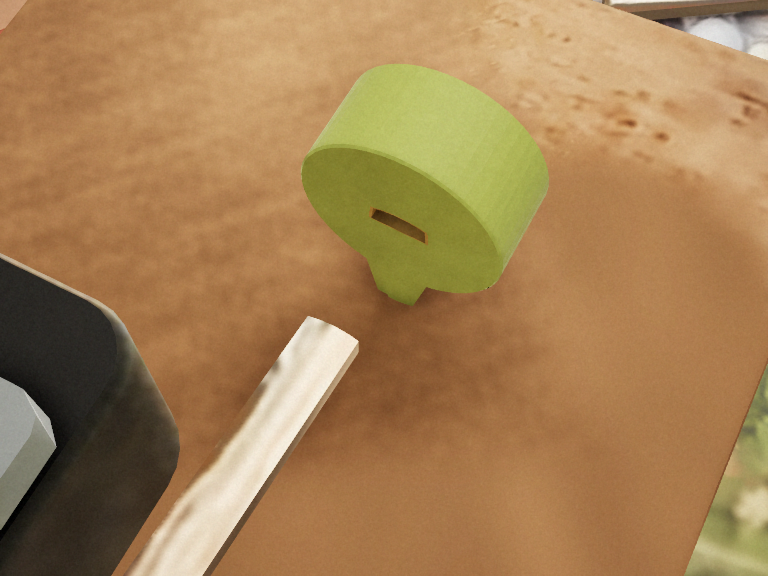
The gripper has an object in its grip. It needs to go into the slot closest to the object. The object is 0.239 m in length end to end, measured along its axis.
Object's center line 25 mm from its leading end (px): (272, 420)
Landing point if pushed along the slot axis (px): (399, 224)
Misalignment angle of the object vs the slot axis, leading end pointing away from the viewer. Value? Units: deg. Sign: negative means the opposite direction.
11
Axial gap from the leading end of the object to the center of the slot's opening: 30 mm
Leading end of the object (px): (332, 332)
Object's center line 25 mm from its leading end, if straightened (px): (272, 430)
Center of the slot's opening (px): (398, 224)
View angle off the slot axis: 64°
